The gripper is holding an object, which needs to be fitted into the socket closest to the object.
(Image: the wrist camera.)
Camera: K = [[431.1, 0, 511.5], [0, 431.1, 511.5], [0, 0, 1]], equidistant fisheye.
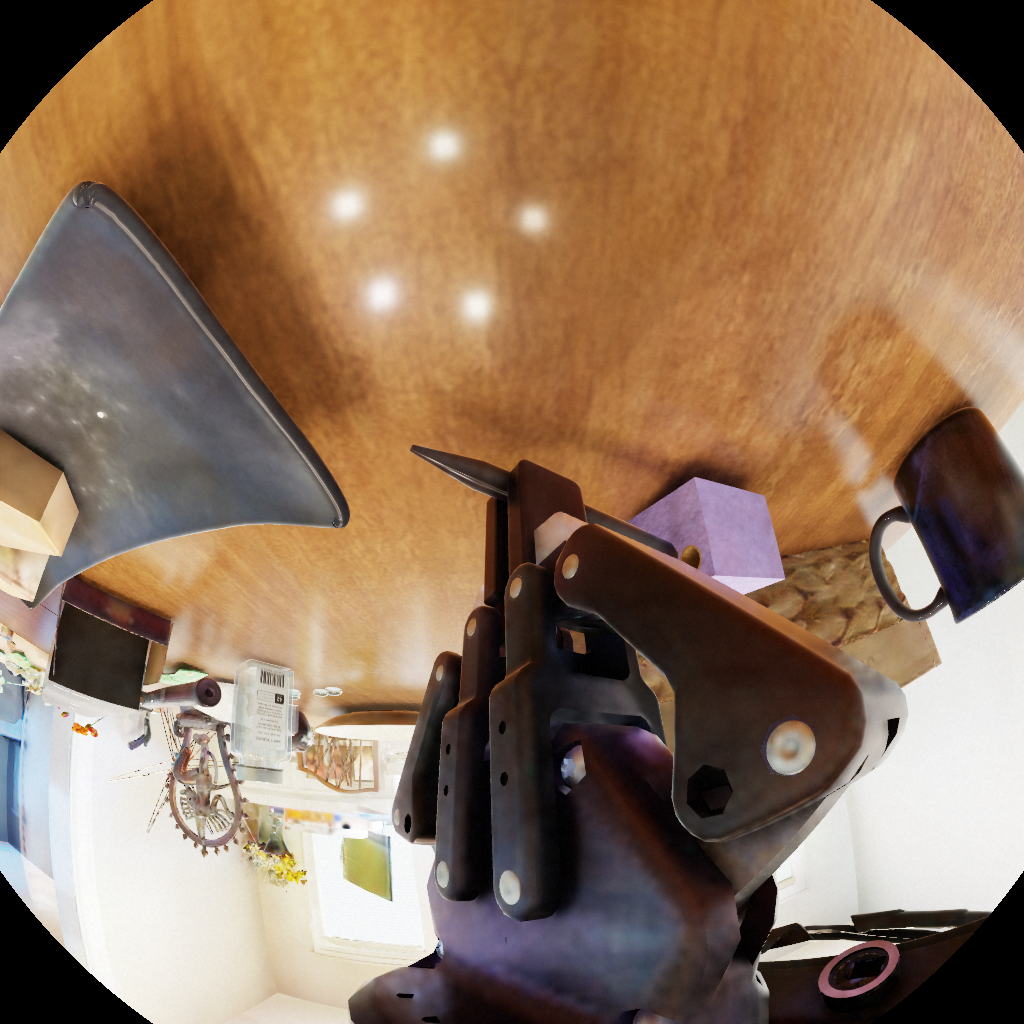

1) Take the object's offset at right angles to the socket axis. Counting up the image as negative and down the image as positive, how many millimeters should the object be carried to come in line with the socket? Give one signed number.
+1 mm
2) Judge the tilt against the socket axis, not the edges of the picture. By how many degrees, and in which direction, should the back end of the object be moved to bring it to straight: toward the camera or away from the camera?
3°, away from the camera
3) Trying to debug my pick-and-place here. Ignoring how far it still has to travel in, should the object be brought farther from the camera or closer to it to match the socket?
Closer
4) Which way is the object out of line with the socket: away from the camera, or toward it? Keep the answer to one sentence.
It is out of line away from the camera.
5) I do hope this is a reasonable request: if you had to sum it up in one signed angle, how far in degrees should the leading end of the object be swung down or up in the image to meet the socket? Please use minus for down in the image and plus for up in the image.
+12°
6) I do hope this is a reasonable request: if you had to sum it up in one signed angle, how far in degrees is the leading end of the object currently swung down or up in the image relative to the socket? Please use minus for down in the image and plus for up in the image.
-12°
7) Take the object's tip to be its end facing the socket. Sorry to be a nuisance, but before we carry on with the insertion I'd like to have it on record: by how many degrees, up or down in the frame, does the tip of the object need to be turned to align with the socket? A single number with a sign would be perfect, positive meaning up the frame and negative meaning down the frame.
+12°
